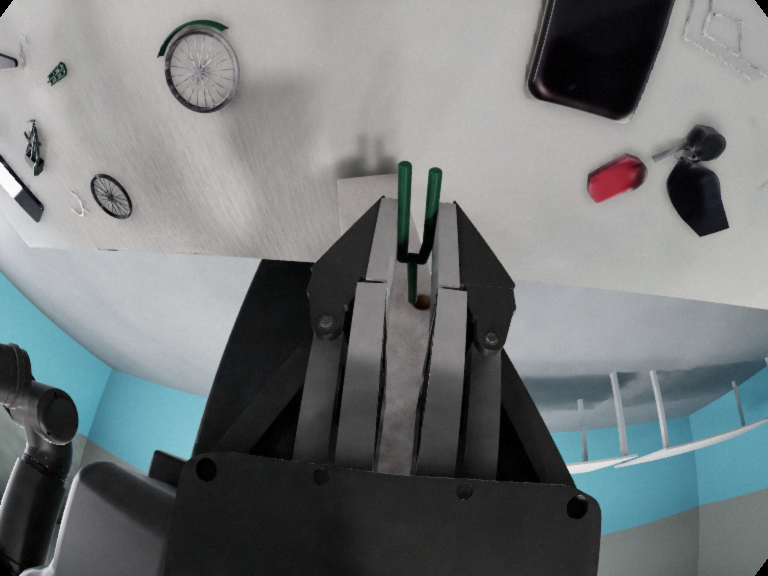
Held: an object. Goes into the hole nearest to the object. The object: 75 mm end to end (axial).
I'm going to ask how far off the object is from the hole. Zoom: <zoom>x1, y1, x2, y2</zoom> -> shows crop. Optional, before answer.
<zoom>370, 270, 470, 370</zoom>
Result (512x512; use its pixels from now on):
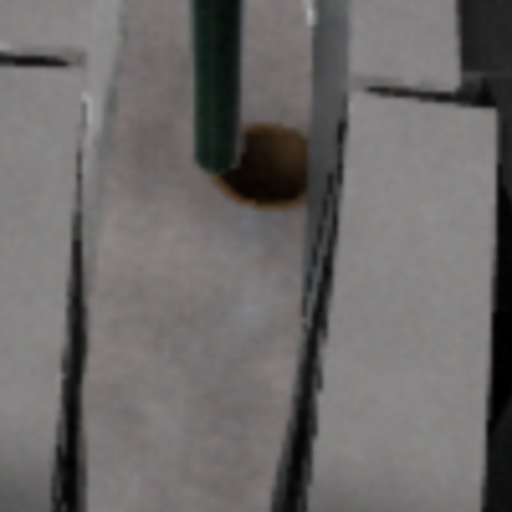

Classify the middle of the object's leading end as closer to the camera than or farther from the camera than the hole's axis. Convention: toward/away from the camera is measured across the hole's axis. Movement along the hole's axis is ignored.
closer

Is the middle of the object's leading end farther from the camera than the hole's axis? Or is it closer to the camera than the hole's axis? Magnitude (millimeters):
3 mm closer

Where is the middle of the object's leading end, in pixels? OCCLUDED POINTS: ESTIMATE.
(216, 159)

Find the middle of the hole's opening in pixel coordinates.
(266, 166)

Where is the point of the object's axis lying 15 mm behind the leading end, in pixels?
(223, 61)

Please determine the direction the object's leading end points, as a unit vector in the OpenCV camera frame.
[0.03, 0.61, 0.80]

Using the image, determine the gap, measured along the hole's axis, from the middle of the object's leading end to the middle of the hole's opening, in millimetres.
4

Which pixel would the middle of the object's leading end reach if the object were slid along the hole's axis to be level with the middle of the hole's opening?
(214, 184)
